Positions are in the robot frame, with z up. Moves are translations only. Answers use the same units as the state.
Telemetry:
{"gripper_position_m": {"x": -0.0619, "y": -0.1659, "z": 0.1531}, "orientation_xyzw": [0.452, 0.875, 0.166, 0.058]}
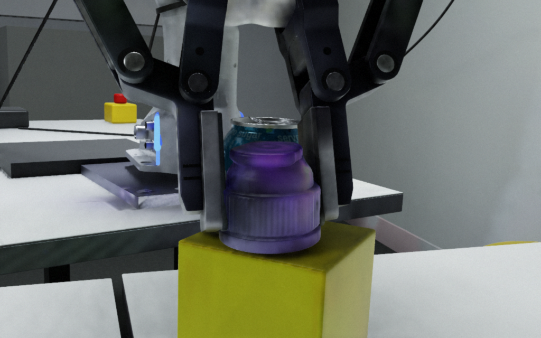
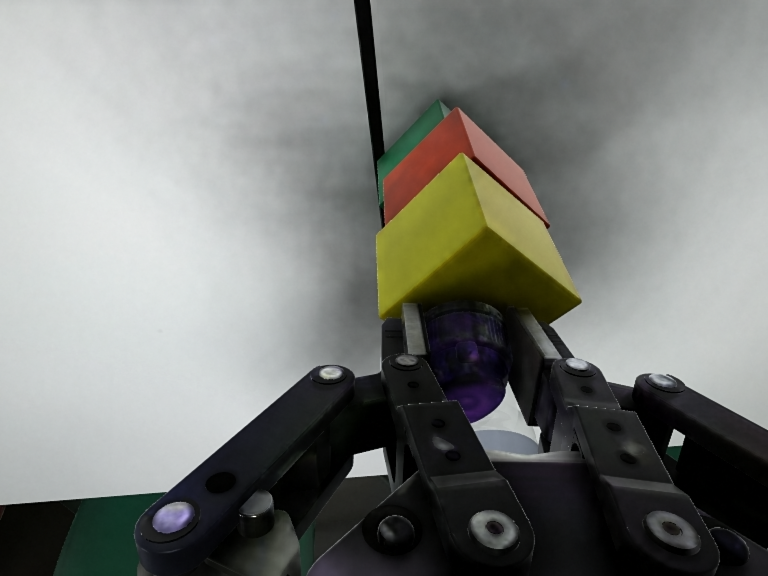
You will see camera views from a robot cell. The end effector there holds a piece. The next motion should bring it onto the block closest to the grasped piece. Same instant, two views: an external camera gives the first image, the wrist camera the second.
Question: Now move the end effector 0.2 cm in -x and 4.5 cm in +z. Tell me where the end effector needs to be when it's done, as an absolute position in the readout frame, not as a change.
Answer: {"x": -0.0639, "y": -0.1659, "z": 0.1981}
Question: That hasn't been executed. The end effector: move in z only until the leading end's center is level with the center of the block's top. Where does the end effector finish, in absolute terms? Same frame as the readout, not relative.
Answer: {"x": -0.0619, "y": -0.1659, "z": 0.1511}
